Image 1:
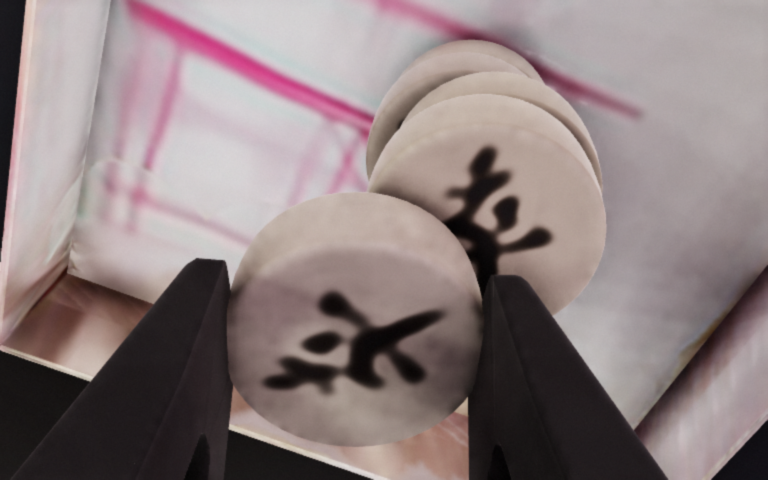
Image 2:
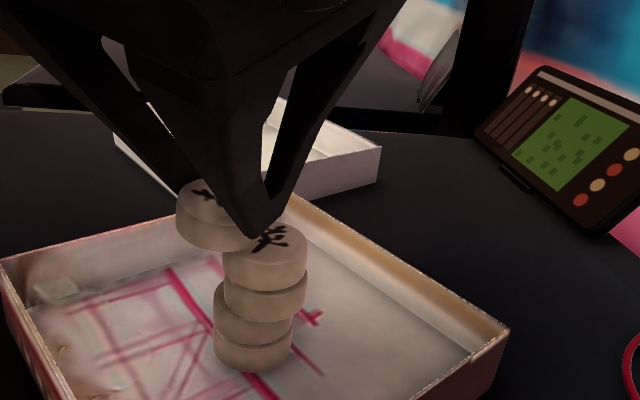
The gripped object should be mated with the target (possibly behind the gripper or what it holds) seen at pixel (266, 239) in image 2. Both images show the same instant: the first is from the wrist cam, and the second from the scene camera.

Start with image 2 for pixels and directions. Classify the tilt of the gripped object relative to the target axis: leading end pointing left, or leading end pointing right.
left

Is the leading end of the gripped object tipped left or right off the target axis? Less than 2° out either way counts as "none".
left

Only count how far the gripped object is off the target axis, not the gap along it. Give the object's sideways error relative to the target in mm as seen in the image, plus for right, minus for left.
-14.6 mm

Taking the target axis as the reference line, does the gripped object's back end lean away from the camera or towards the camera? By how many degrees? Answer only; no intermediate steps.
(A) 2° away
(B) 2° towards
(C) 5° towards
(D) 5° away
C

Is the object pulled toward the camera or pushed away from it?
pushed

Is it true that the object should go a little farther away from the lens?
No
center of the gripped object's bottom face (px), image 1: (356,294)
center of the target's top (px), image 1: (481,241)
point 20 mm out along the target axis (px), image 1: (485,361)
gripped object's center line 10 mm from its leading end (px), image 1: (354,353)
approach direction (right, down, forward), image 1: [0.10, -0.50, 0.86]
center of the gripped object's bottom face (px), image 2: (219,227)
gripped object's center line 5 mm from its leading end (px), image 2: (221,213)
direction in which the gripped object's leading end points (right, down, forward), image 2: [-0.21, 0.84, 0.49]
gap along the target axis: 2.2 mm
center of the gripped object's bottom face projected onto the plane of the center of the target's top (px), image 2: (219,233)
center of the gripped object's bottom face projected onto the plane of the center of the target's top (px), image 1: (359,283)
